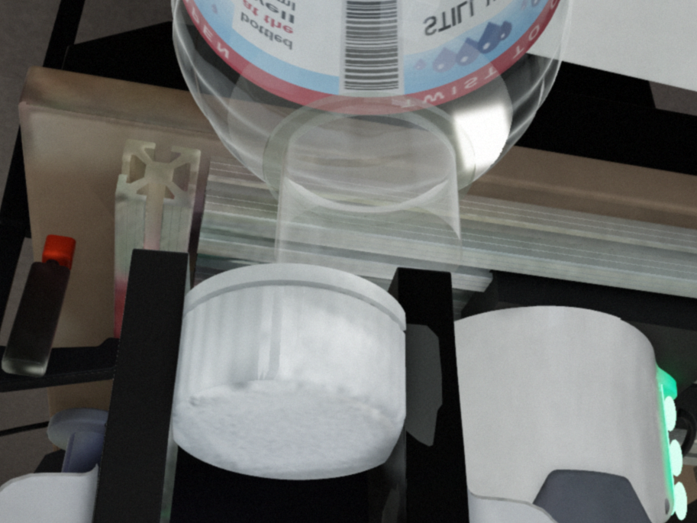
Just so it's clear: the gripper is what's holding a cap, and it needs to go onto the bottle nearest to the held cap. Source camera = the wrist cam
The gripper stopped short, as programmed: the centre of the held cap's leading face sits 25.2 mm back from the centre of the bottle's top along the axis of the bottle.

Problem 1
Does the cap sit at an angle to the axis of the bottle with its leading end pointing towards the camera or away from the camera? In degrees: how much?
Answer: 1° away

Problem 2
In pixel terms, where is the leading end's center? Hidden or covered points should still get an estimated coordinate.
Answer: (292, 328)

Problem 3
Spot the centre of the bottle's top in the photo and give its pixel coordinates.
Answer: (368, 174)

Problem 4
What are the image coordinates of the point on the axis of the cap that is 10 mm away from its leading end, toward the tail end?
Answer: (288, 402)

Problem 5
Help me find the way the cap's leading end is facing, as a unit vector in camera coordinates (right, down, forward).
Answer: [0.03, -0.82, 0.58]

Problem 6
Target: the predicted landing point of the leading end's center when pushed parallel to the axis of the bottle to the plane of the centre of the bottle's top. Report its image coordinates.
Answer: (302, 169)

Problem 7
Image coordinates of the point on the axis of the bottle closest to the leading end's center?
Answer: (366, 333)
